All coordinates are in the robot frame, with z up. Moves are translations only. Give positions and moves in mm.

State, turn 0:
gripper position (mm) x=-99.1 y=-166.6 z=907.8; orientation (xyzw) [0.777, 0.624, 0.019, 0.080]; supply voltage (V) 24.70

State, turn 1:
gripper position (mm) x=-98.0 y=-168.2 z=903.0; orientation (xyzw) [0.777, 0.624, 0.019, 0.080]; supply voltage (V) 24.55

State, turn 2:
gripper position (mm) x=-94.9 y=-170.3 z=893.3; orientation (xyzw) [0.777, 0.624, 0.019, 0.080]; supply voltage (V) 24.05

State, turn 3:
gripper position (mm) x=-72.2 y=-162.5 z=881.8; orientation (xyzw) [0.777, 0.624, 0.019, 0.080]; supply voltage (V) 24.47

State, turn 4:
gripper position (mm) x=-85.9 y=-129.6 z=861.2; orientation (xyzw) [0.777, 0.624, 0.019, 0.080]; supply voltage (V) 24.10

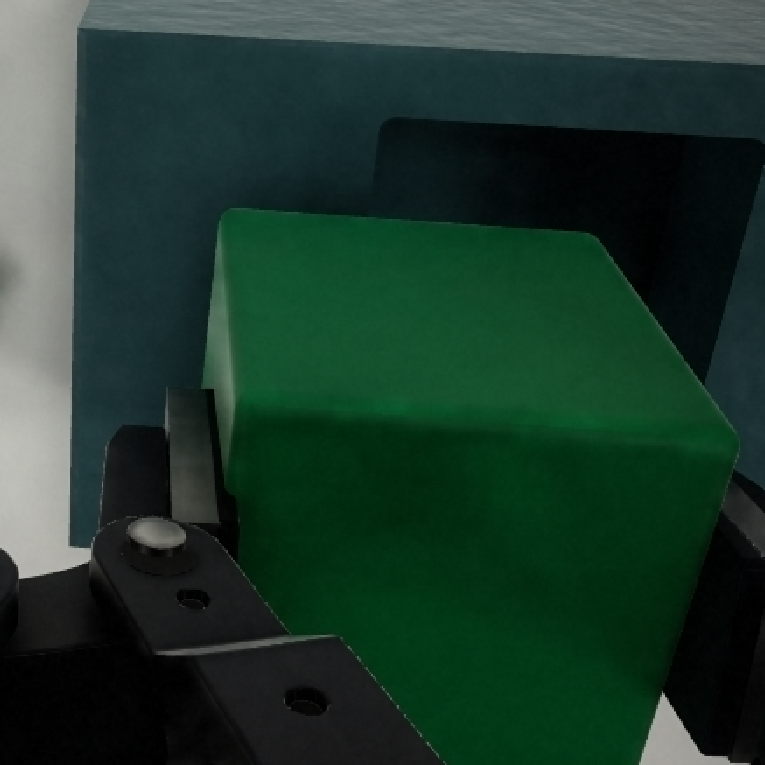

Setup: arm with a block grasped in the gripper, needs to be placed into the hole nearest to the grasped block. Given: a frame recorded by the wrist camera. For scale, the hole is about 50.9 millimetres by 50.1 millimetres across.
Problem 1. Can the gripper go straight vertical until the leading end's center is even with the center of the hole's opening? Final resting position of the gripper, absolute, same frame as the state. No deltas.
x=-85.9 y=-129.6 z=850.9
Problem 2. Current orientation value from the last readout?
[0.777, 0.624, 0.019, 0.080]
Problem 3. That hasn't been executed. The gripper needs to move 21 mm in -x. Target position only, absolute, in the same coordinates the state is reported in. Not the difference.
x=-106.9 y=-129.6 z=861.2
